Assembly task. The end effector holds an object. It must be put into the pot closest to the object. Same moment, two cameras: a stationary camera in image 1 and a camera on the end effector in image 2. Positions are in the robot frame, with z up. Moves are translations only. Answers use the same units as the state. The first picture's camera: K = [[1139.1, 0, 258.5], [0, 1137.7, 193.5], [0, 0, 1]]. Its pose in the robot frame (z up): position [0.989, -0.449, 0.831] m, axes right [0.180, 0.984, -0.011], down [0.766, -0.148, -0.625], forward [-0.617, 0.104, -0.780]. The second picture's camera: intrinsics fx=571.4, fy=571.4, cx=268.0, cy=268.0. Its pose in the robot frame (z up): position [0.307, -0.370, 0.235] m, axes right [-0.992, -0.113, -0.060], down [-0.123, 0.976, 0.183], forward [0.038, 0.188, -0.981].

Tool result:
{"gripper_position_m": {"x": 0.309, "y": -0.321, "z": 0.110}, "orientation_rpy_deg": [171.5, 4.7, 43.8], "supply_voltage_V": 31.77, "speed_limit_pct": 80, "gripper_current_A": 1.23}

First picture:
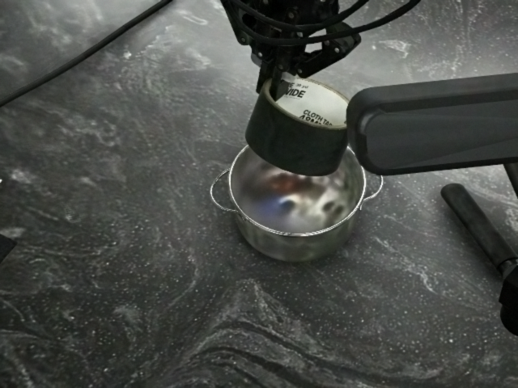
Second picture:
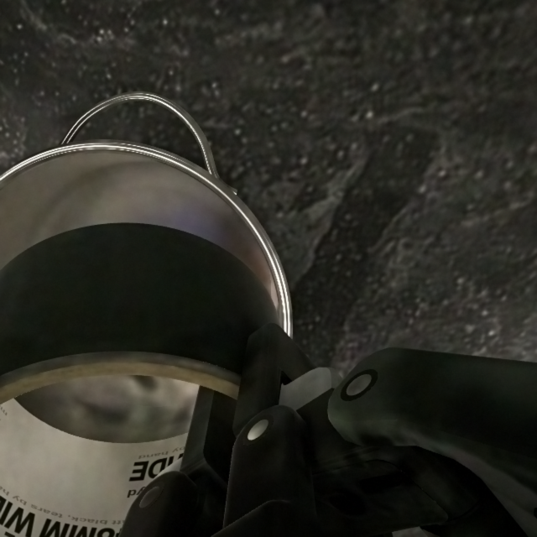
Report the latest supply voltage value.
31.77 V
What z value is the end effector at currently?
0.110
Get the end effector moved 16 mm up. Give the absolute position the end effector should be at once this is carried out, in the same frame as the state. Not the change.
{"x": 0.309, "y": -0.321, "z": 0.126}
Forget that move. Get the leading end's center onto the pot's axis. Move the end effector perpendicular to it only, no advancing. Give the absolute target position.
{"x": 0.325, "y": -0.320, "z": 0.110}
